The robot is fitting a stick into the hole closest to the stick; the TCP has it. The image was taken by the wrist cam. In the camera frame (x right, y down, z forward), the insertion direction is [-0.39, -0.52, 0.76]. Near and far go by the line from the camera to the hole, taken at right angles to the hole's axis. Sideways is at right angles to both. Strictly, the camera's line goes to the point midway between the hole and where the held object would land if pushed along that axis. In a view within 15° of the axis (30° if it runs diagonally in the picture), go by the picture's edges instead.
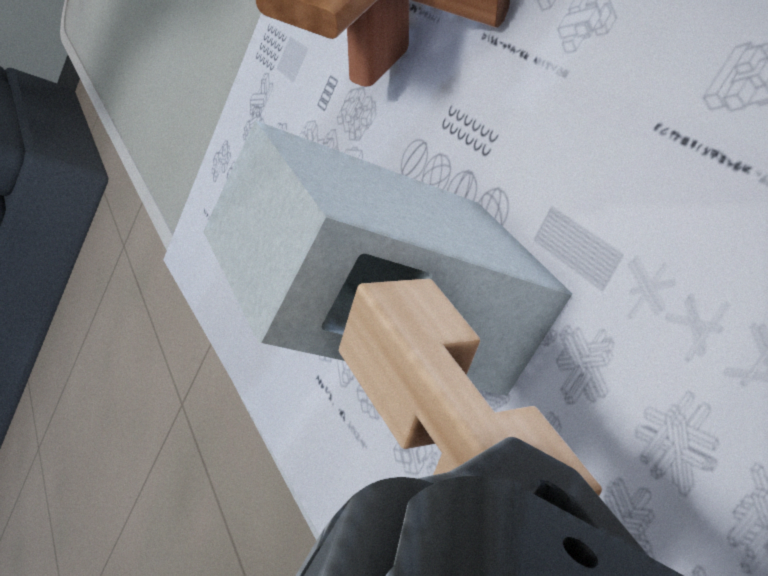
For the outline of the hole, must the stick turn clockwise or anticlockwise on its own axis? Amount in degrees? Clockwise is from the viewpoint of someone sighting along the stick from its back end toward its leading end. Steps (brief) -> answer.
Across its leading end, its midline runs from (345, 317) to (420, 310)
Matched to the hole, that would run from (350, 307) to (415, 319)
So it's rolled about 16° anticlockwise
Answer: clockwise, 16°
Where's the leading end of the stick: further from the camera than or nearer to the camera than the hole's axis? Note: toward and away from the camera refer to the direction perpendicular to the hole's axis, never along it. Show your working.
Leading end at (383, 313), hole at (377, 301)
Gap along the axis ≈ 6.5 mm
Pushed straight in, it lands at (372, 297)
Its miss has a component of 5.7 px nearer to the camera
Scale that way ≈ 3.41 px/mm
Offset = 5.7 / 3.41 = 1.7 mm
Answer: nearer
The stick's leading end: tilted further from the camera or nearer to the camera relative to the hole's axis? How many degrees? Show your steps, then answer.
If it were straight, the stick would be seen about 42° from end-on
It's seen about 49° from end-on
Its back end leans 49 - 42 = 7° further from the camera, so its leading end points nearer to the camera
Answer: nearer, 7°
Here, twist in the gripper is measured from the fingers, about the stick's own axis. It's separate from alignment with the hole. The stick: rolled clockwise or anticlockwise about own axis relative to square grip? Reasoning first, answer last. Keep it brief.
Across its leading end, its midline runs from (345, 317) to (420, 310)
Square in the fingers, that would run from (350, 307) to (415, 319)
So it's rolled about 15° anticlockwise
Answer: anticlockwise
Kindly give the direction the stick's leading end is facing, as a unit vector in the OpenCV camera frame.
[-0.45, -0.59, 0.67]
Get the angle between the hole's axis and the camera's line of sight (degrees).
41°
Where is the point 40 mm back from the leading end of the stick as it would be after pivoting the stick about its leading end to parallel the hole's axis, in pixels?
(468, 432)
